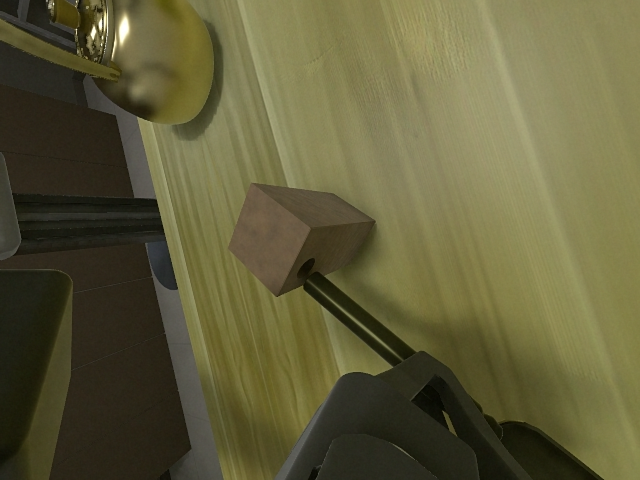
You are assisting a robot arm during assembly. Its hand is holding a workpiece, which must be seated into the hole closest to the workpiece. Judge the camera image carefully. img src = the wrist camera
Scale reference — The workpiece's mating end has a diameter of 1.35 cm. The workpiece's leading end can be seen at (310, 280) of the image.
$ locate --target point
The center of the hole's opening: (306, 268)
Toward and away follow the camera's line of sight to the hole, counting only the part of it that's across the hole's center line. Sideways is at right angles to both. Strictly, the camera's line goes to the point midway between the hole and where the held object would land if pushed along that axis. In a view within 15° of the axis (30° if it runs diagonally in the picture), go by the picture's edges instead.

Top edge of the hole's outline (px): (314, 258)
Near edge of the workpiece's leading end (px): (307, 277)
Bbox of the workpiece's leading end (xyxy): [302, 270, 318, 289]
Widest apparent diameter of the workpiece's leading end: 24 px
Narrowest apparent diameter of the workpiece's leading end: 10 px
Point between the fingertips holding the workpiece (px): (426, 370)
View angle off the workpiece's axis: 66°
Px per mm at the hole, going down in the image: 1.8
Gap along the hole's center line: 3.2 mm
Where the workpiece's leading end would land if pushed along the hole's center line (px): (306, 276)
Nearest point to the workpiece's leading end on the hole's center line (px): (310, 272)
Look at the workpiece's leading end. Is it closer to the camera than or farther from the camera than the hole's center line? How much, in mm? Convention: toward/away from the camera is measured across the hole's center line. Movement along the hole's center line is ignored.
Farther, 9.9 mm
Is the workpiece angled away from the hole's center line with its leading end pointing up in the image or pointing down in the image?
Down
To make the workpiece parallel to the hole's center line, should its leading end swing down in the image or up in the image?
Up
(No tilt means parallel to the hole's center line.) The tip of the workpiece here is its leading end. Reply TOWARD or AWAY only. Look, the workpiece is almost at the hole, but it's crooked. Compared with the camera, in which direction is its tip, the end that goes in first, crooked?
AWAY
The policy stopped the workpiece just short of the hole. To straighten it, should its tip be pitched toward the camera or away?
Its tip should be pitched toward the camera.
